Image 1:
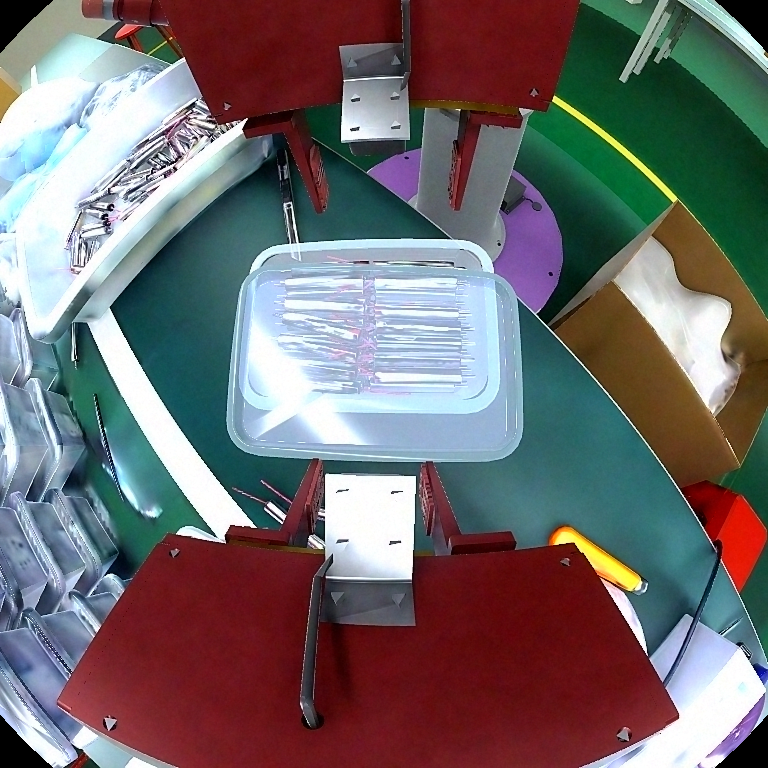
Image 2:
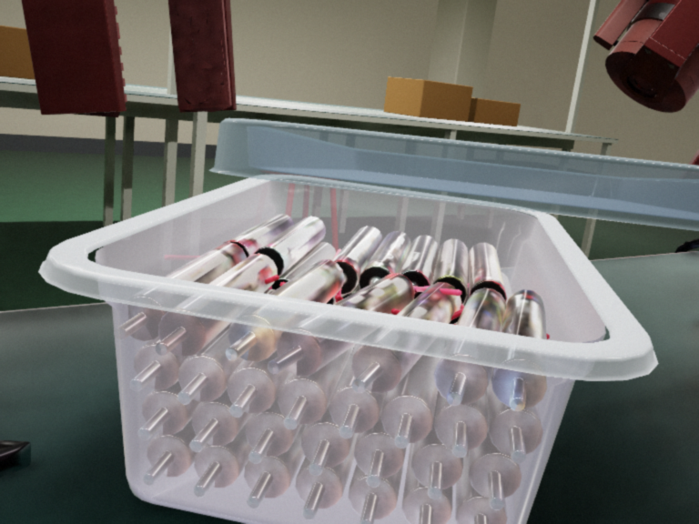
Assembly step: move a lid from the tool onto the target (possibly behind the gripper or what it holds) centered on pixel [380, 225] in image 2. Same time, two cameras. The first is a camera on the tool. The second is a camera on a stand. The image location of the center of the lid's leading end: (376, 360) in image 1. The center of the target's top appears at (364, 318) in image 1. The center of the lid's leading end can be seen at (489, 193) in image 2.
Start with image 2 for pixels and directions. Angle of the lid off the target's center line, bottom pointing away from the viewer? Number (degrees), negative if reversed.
-5.6
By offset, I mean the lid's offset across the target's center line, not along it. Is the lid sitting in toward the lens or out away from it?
out
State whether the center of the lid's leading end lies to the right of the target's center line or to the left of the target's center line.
right
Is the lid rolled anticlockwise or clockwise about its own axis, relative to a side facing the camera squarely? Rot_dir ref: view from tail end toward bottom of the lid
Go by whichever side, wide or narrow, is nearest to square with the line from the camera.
anticlockwise
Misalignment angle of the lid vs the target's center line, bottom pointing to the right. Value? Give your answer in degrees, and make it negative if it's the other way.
1.1
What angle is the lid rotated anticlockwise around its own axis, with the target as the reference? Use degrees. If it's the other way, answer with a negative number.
-0.4
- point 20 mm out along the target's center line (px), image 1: (360, 308)
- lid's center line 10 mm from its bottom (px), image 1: (377, 356)
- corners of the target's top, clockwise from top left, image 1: (253, 247), (490, 240), (500, 411), (236, 407)
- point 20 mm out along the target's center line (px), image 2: (388, 158)
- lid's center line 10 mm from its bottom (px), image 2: (494, 160)
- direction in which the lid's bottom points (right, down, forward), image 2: [-0.11, 0.98, 0.15]
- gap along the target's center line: 13 mm
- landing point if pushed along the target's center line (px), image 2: (482, 234)
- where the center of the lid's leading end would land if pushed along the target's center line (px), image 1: (378, 363)
